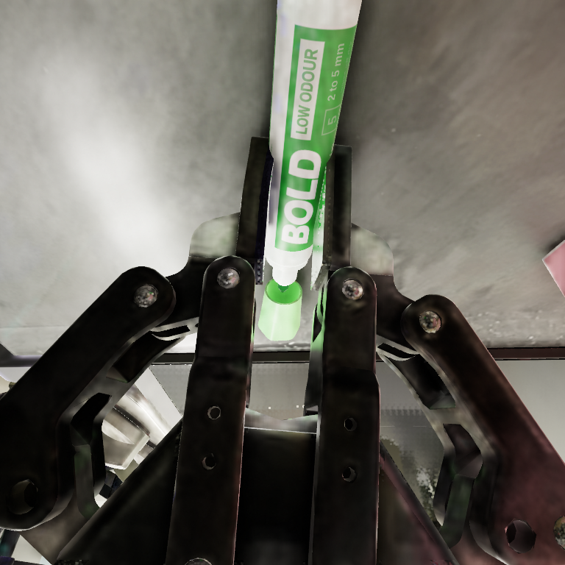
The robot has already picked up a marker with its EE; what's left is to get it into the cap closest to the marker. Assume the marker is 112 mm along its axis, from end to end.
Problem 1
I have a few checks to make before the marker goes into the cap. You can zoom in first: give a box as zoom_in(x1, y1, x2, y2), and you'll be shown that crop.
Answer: zoom_in(240, 230, 340, 330)
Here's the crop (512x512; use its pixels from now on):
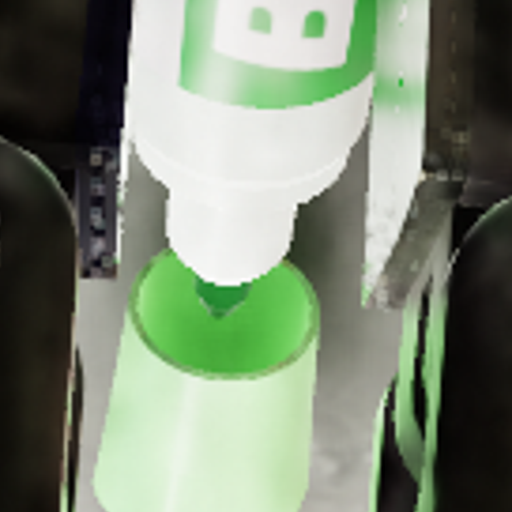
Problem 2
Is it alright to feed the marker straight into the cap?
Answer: Yes. It's lined up and straight, so guide it straight in.
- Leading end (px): (218, 311)
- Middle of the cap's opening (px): (224, 307)
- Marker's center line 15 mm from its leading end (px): (236, 176)
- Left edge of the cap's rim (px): (137, 296)
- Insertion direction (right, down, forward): [-0.08, 0.67, 0.73]
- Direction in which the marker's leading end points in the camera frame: [-0.08, 0.67, 0.74]
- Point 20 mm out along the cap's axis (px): (248, 123)
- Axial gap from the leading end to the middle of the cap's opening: 0.16 cm
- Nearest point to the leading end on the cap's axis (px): (226, 294)
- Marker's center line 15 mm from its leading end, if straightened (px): (236, 175)
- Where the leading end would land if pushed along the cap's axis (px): (217, 325)
